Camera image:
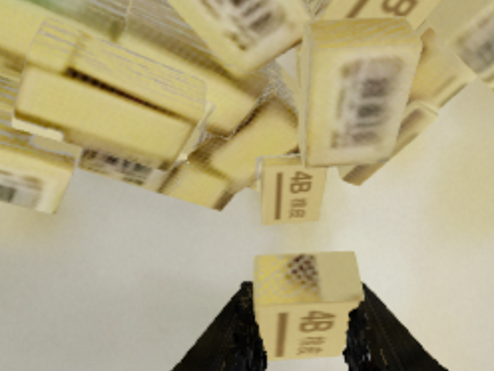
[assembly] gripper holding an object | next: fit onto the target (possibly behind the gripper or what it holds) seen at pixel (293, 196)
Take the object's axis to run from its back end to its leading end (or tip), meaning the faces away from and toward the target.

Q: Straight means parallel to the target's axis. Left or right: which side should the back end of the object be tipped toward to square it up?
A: Right
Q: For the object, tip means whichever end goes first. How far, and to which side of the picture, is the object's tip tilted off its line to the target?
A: 3° to the right
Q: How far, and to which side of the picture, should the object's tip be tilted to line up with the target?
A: 3° to the left
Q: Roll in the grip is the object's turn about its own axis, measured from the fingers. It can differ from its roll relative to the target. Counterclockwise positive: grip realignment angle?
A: +5°
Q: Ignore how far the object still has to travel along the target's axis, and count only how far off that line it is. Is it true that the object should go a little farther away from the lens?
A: Yes
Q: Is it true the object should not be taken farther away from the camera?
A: No
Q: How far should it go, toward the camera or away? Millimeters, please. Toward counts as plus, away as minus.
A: -4 mm
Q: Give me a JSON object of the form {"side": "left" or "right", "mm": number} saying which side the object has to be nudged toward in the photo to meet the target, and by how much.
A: {"side": "right", "mm": 2}
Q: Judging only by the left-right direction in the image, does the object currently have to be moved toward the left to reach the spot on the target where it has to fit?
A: No
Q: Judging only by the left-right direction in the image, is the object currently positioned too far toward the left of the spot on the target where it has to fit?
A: Yes
